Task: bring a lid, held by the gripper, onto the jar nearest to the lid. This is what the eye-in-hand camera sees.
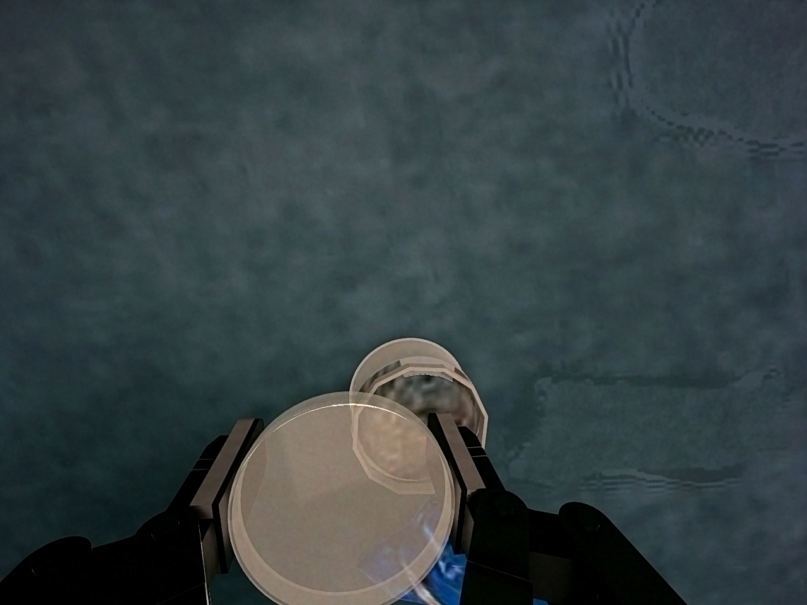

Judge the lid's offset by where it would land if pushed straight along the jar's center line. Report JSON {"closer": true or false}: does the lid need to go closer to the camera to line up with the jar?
{"closer": false}
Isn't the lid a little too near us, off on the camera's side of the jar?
Yes
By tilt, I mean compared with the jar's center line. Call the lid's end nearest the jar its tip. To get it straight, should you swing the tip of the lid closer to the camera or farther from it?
closer
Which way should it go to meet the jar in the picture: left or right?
Right
